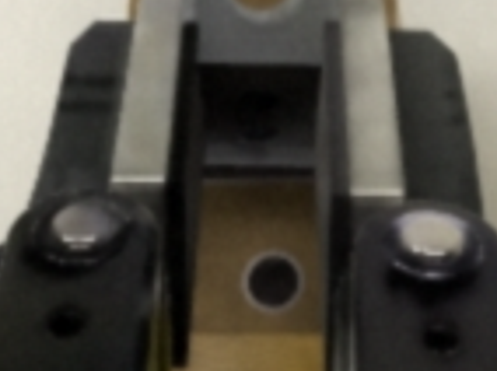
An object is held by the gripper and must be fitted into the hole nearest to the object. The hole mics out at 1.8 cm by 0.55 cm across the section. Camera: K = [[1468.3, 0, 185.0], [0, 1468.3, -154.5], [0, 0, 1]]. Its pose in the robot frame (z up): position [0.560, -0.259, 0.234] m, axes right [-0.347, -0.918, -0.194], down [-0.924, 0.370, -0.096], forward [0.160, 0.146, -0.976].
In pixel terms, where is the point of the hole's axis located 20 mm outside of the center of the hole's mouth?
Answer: (249, 82)
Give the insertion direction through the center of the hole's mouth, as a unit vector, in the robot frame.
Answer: [-0.44, 0.15, -0.89]
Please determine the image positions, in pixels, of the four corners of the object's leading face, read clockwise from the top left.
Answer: (190, 138), (328, 141), (328, 167), (189, 164)
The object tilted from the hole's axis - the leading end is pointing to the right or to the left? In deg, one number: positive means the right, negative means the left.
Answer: -8
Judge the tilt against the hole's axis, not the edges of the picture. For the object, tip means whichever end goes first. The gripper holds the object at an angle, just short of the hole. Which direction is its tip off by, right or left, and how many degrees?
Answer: Left, 8 degrees
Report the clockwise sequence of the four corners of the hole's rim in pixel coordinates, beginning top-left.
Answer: (199, 133), (354, 129), (355, 176), (197, 178)
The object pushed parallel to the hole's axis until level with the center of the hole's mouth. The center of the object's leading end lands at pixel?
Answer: (262, 161)
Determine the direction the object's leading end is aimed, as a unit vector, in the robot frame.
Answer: [-0.39, 0.29, -0.87]
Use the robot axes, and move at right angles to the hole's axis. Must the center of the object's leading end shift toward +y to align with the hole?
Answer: no
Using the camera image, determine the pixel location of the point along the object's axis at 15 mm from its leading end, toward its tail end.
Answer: (259, 98)
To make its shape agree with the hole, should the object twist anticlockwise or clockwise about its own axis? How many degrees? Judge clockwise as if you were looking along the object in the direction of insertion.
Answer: 1° clockwise
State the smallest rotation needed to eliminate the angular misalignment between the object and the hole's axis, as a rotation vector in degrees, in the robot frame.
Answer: [-7, 2, 4]
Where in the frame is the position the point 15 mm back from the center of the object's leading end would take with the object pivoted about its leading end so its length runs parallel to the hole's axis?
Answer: (237, 99)
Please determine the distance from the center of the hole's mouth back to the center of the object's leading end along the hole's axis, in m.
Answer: 0.0025
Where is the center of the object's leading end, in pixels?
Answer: (258, 152)
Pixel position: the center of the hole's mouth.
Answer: (276, 154)
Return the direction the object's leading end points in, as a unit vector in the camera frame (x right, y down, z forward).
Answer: [0.04, 0.55, 0.83]
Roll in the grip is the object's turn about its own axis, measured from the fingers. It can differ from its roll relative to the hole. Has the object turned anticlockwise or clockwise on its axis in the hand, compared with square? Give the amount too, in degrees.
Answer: 0°
